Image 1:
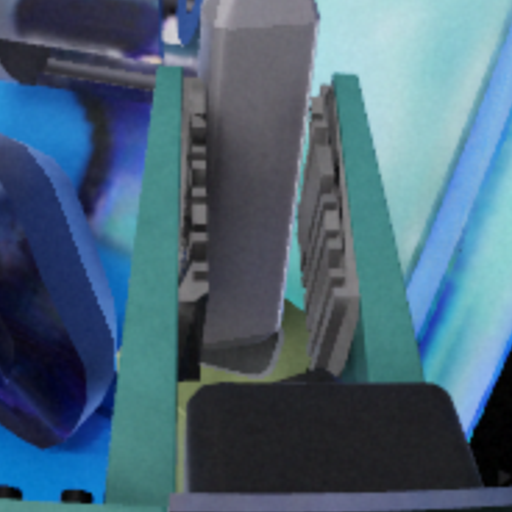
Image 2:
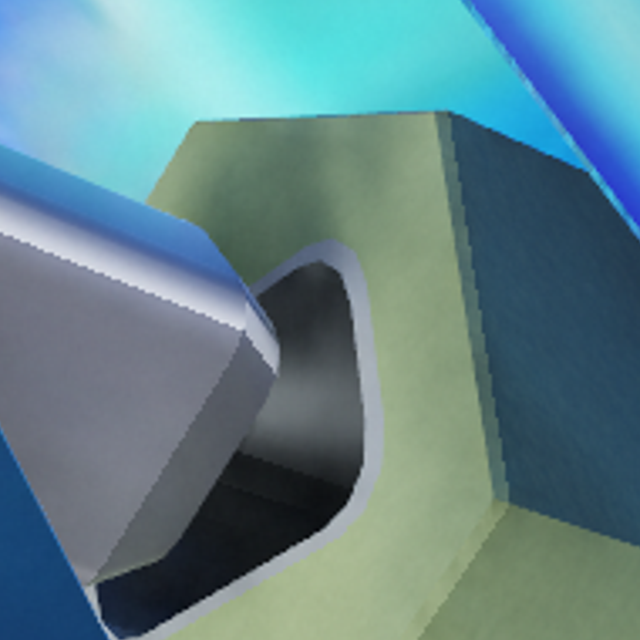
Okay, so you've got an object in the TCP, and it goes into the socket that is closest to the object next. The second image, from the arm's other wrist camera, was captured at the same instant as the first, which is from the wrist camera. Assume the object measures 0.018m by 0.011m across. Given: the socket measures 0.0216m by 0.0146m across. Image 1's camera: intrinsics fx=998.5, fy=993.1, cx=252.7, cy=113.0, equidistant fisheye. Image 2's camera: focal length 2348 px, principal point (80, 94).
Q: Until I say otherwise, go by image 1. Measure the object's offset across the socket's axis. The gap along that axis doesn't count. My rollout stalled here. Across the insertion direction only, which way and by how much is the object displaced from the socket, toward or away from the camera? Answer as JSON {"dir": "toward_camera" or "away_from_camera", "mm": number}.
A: {"dir": "toward_camera", "mm": 1}
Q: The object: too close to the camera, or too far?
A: Too close
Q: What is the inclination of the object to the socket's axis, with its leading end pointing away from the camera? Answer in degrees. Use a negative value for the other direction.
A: -3
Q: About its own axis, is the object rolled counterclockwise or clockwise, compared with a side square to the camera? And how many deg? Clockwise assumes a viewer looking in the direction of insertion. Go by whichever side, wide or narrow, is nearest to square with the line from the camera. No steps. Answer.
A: counterclockwise, 20 degrees
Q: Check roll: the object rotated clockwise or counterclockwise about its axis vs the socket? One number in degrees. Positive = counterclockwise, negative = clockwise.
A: 32
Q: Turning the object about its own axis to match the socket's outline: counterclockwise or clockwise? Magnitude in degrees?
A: clockwise, 32 degrees
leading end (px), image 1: (230, 332)
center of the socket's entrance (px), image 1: (221, 338)
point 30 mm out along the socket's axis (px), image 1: (231, 229)
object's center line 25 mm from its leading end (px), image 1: (240, 236)
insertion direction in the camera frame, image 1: [-0.08, 0.81, 0.58]
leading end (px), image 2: (193, 429)
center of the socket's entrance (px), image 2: (218, 452)
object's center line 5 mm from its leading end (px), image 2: (112, 399)
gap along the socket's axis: 3 mm
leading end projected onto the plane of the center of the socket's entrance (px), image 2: (240, 445)
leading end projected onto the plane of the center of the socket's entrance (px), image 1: (229, 342)
